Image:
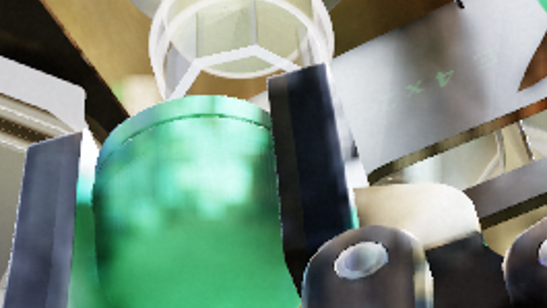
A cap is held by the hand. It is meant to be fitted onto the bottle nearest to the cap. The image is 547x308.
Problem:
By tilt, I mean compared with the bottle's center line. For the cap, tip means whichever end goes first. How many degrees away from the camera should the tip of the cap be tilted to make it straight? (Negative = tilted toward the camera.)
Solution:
12.3°
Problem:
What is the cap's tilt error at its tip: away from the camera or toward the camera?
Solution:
The tip is off by 12.3° toward the camera.
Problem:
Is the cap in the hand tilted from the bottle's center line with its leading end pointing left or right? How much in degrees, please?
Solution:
Left, 4.4°
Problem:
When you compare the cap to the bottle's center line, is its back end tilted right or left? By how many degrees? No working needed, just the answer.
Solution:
Right, 4.4°
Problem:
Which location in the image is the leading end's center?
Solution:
(198, 170)
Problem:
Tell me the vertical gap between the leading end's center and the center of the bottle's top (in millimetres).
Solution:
13.5 mm
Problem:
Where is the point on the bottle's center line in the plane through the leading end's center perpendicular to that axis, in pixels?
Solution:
(247, 173)
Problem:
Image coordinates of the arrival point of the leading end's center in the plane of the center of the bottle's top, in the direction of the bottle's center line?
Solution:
(198, 113)
